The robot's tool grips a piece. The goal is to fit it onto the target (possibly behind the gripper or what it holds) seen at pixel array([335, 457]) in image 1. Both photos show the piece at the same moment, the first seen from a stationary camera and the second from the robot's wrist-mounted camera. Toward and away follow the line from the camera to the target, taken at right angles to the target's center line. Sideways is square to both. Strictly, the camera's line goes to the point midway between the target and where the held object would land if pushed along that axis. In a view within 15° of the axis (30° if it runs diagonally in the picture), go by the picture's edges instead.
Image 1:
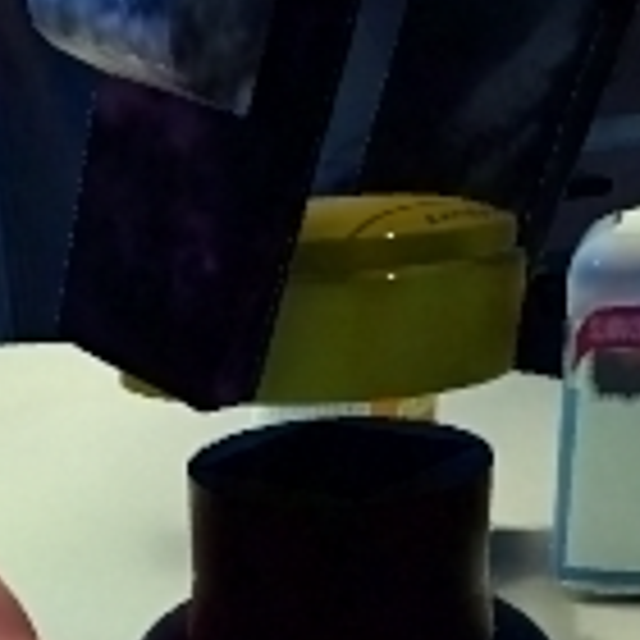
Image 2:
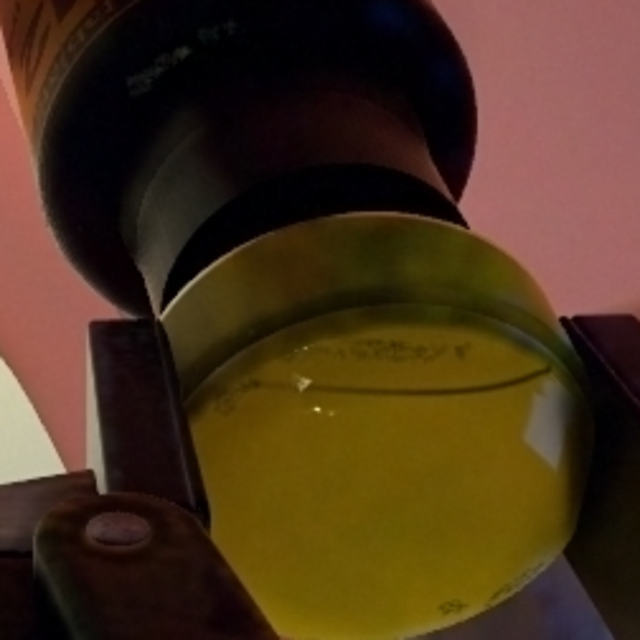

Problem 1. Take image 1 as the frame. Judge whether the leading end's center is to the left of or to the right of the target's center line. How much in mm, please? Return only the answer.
Left, 2.6 mm
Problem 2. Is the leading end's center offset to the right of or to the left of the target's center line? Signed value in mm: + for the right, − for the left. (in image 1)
-2.6
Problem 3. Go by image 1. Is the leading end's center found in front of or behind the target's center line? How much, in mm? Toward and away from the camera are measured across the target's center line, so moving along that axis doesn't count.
Behind, 1.4 mm
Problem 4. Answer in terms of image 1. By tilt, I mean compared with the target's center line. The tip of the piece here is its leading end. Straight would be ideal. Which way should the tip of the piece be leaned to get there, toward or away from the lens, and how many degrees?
Away from the lens, 5°
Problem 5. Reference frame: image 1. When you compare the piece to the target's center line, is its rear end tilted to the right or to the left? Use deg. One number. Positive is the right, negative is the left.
1
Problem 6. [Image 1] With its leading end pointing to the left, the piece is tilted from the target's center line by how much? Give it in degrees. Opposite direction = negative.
1
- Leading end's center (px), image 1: (309, 370)
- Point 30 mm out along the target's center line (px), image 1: (333, 161)
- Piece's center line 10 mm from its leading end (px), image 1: (310, 272)
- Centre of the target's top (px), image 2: (320, 300)
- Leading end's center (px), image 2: (347, 384)
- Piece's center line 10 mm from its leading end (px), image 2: (368, 460)
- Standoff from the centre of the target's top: 9.2 mm
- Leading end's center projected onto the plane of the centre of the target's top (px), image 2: (321, 324)
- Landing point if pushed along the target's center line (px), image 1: (310, 454)
